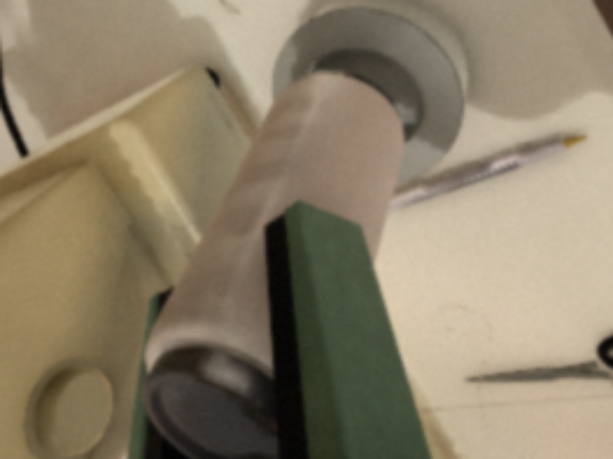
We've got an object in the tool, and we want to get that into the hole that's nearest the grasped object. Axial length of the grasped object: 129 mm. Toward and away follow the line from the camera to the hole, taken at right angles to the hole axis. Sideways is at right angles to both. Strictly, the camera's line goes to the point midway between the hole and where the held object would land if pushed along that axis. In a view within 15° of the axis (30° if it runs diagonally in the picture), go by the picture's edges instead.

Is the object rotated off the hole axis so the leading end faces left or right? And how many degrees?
Left, 5 deg
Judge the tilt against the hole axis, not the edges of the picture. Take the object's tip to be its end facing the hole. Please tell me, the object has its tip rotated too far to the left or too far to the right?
Too far to the left.
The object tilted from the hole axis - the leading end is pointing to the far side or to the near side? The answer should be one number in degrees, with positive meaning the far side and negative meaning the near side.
-1
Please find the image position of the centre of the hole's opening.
[360, 101]
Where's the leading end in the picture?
[338, 121]
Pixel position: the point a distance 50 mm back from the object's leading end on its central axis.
[309, 193]
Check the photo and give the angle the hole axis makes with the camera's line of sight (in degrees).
28 deg
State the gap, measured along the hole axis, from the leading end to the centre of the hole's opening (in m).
0.0241 m
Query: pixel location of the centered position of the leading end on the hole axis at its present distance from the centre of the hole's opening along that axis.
[347, 124]
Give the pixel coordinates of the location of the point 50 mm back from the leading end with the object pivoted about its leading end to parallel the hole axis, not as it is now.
[299, 185]
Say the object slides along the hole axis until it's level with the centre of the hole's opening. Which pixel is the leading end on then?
[351, 98]
